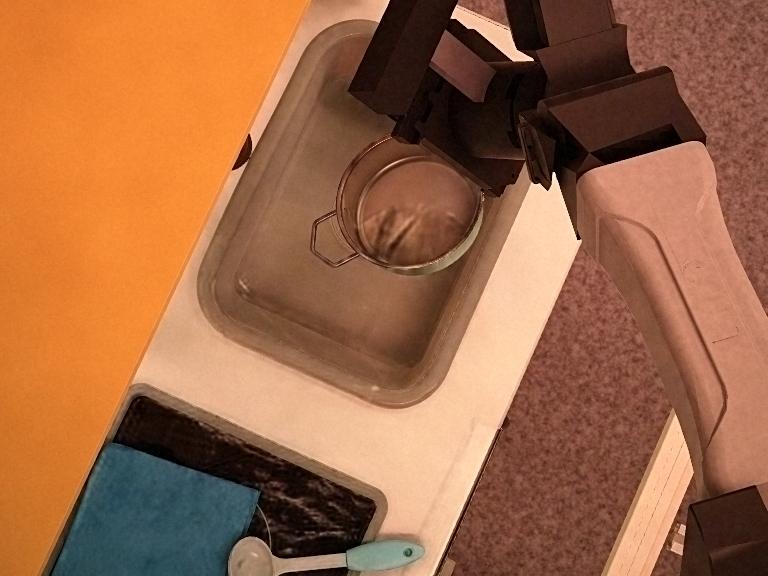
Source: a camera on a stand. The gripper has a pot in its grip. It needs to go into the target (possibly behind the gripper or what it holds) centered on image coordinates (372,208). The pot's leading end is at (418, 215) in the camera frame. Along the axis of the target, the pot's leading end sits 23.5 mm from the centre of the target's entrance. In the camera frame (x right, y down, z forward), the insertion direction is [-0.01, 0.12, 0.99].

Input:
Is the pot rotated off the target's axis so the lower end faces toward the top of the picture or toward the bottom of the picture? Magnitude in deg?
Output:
Down, 12°

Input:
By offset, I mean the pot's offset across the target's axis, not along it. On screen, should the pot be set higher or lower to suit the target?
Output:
higher

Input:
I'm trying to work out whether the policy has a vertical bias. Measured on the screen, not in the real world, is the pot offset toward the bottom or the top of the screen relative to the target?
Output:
Bottom

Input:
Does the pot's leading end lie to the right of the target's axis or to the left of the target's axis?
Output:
Right

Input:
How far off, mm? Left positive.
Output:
-30.8 mm

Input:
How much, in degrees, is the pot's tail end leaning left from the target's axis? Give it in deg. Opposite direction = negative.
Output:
15

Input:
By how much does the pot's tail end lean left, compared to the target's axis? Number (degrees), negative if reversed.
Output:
15
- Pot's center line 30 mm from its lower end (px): (408, 198)
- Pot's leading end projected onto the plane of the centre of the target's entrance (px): (417, 220)
